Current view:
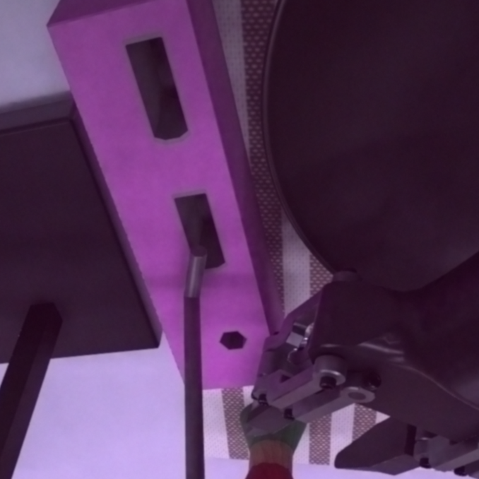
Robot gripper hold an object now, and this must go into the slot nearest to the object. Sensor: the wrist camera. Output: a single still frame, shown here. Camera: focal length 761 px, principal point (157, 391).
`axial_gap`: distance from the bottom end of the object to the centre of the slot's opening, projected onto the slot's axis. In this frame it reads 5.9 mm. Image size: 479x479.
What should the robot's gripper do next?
Swing the object's rear end 8 deg left and 6 deg closer to the camera, pivoting on its leading end. Twist it 21 deg counterclockwise, as seen from its rear end. Shift the object 13.0 mm closer to the camera. Then push it straight in.

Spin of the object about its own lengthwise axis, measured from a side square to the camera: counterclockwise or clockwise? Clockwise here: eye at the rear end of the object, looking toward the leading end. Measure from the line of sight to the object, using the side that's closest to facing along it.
clockwise
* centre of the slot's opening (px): (200, 233)
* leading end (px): (194, 271)
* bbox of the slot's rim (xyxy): [173, 193, 224, 268]
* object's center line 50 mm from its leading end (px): (196, 381)
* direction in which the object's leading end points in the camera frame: [0.01, -0.82, 0.57]
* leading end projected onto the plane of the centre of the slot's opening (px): (196, 261)
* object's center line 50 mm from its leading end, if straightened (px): (177, 369)
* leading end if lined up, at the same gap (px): (199, 243)
